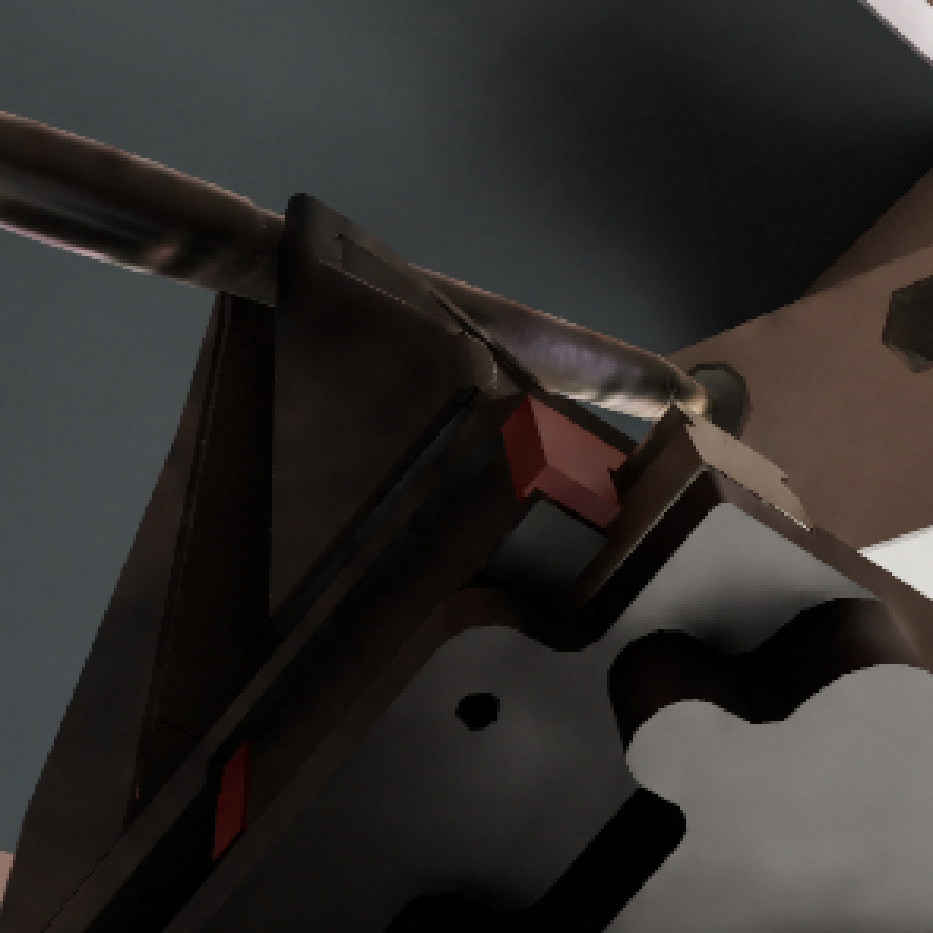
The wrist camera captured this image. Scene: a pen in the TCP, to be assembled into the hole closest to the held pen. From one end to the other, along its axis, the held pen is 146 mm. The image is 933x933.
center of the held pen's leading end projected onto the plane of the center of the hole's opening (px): [717, 409]

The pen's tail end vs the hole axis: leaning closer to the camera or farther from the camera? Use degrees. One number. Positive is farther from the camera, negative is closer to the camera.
-1
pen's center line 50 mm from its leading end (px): [514, 340]
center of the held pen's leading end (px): [708, 406]
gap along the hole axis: 2.8 mm
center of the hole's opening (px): [707, 410]

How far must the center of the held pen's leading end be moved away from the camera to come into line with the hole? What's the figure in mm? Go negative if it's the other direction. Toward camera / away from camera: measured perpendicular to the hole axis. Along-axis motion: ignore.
1.8

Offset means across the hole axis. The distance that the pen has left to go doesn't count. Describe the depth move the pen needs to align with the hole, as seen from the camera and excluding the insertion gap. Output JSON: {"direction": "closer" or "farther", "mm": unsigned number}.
{"direction": "farther", "mm": 1.8}
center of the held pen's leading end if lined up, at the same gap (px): [698, 406]
